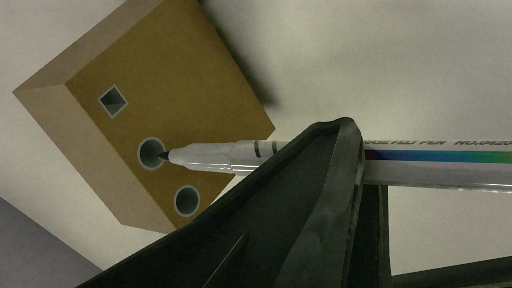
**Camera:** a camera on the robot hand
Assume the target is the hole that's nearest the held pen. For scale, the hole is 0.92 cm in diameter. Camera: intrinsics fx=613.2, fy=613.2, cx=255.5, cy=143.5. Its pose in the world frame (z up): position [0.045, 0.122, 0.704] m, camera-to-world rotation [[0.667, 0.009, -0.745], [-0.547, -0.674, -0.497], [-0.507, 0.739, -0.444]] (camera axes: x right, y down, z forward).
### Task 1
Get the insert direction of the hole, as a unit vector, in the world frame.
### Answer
[-1.00, 0.00, 0.00]

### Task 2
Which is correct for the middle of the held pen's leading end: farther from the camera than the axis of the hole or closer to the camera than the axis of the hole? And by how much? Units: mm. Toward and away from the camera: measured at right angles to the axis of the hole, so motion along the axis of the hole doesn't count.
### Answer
0 mm

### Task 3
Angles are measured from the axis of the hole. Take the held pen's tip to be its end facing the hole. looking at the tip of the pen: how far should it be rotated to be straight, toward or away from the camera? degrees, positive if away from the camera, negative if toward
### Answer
+6°

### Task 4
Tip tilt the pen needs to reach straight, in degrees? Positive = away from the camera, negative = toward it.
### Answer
+6°

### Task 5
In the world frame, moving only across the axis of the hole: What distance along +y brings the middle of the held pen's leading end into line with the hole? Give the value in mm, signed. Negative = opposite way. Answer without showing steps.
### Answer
1

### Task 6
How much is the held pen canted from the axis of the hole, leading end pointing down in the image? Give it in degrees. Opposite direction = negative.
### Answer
0

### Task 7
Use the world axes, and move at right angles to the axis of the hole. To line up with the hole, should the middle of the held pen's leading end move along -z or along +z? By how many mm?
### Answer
0 mm

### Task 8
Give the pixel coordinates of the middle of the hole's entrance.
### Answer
[151, 153]

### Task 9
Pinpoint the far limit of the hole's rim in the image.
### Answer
[163, 154]

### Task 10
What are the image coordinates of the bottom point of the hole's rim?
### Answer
[151, 167]

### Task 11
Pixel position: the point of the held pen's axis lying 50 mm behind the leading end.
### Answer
[278, 159]

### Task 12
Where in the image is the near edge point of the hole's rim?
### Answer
[139, 153]

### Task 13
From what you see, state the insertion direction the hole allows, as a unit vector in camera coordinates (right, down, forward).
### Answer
[-0.67, -0.01, 0.75]

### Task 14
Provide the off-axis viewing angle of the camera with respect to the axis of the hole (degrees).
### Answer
32°

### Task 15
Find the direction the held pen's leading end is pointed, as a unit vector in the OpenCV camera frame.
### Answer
[-0.74, -0.01, 0.67]

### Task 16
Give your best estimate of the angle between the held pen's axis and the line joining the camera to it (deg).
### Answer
39°

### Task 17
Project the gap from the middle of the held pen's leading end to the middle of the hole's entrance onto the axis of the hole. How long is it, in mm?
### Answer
4 mm

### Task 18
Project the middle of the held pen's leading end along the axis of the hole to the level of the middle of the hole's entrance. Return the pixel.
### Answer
[152, 155]
